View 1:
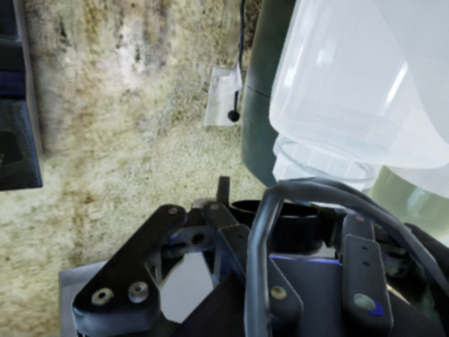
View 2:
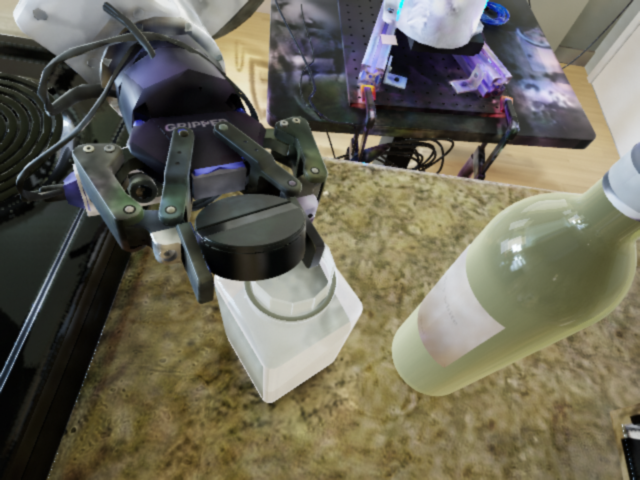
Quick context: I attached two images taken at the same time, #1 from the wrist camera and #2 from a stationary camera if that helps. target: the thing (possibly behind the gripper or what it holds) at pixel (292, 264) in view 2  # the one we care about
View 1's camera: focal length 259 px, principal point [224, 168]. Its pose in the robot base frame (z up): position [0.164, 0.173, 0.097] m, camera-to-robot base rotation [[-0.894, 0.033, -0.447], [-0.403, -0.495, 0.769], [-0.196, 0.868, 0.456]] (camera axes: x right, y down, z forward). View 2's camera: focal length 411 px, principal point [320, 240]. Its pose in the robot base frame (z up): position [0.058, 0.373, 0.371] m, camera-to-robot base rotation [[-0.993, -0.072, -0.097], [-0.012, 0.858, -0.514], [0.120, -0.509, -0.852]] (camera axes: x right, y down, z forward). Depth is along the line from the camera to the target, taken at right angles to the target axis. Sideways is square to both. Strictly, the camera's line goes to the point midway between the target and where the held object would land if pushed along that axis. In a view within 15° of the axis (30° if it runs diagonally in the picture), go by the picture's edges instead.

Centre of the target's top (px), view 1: [313, 182]
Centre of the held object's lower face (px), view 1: [274, 207]
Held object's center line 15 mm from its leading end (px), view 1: [272, 232]
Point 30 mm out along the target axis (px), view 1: [296, 222]
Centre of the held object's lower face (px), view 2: [252, 249]
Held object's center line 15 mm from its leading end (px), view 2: [251, 224]
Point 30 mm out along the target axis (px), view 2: [296, 237]
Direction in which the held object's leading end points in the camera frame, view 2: [-0.03, 0.85, 0.53]
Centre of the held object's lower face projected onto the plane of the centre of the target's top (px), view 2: [253, 263]
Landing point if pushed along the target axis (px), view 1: [282, 184]
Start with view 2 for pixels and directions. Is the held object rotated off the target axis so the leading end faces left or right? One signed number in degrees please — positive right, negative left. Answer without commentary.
4
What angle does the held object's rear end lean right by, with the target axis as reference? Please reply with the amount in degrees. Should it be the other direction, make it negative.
-4
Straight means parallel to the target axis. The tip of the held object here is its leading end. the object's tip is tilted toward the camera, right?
yes
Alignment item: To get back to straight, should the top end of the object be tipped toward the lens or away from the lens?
The top end should be tipped 27° toward the lens.
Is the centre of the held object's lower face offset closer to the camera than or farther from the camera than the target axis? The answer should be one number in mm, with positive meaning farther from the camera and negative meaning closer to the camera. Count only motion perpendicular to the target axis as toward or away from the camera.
0
